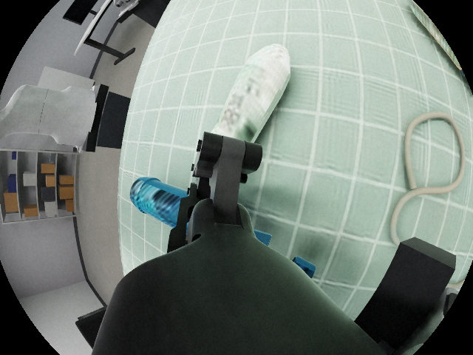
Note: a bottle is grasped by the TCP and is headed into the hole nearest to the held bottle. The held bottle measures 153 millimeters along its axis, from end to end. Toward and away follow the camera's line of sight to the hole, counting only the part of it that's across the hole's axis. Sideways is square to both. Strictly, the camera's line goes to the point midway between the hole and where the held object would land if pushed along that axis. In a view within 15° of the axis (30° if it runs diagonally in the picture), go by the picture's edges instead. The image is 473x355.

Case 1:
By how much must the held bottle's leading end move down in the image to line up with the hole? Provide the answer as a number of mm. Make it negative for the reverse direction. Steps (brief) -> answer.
Leading end at (269, 242), hole at (290, 265)
Gap along the axis ≈ 25.4 mm
Pushed straight in, it lands at (296, 256)
Its miss has a component of 10.6 px up in the image
Scale that way ≈ 1.23 px/mm
Offset = 10.6 / 1.23 = 8.6 mm
Answer: 8.6

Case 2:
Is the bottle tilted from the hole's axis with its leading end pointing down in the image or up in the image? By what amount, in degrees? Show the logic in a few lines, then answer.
Leading end at (269, 242)
50 mm back along its center line: (215, 223)
If it were straight, that would be at (219, 214)
The difference has a component of 9.9 px down in the image
At about 1.11 px/mm, that's 9.9 / 1.11 = 8.9 mm
Its tail end leans asin(8.9 / 50) = 10° that way, so its leading end points up in the image
Answer: 10° up

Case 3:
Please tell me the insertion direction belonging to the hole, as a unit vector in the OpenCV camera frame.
[0.84, 0.40, -0.37]

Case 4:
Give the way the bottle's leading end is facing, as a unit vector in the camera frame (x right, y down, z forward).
[0.91, 0.24, -0.33]
